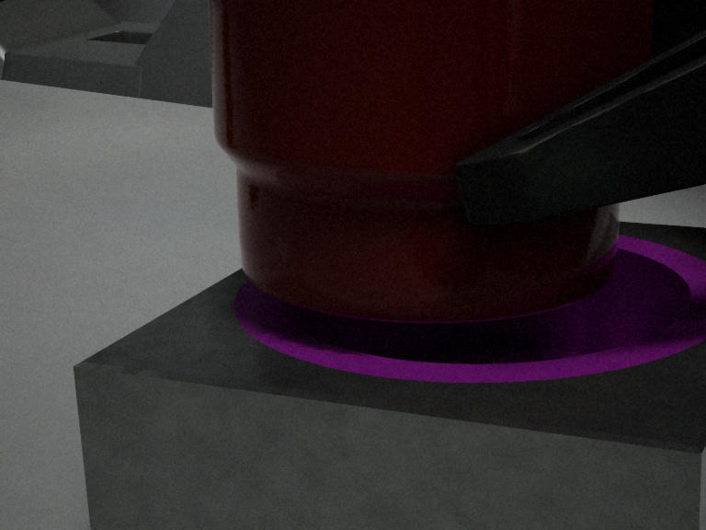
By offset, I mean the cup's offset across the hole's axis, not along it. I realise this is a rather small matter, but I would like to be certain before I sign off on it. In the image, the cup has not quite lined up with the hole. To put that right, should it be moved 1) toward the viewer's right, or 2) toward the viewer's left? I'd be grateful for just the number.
1
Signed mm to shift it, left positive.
-10 mm
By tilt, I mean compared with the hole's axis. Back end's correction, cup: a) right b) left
b
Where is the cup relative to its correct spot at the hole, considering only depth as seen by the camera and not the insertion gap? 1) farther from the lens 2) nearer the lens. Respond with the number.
2
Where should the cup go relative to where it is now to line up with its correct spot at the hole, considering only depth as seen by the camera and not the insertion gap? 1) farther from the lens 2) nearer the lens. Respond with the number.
1
